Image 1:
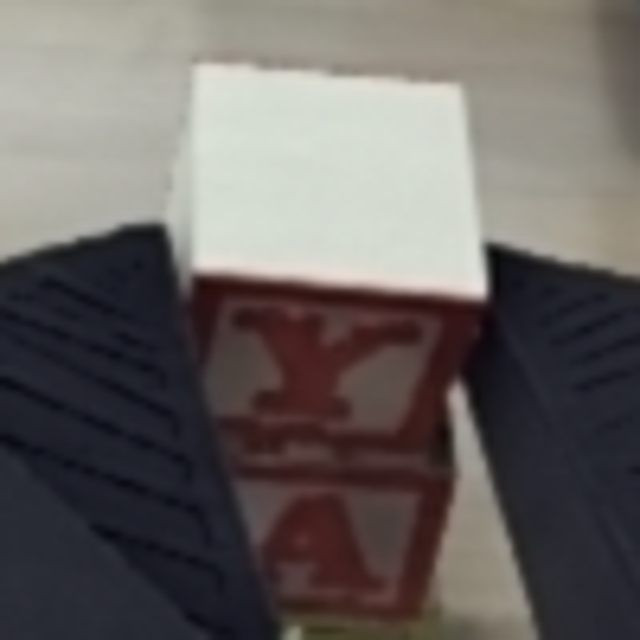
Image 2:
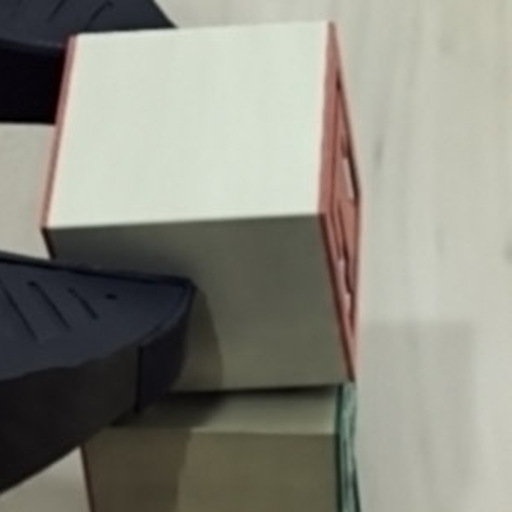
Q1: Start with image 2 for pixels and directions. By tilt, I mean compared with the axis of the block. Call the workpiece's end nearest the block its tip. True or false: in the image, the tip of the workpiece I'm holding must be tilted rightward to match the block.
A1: False
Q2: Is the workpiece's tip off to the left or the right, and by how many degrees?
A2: The right, 6°
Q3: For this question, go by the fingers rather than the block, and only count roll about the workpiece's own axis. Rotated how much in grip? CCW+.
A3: -4°
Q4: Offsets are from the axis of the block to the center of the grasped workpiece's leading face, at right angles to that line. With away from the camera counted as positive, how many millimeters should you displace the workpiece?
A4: -3.8 mm
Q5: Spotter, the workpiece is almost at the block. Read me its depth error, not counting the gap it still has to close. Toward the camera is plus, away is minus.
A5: -3.8 mm
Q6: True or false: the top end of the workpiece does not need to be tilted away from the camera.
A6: False
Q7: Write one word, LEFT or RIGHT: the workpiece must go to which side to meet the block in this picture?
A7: LEFT
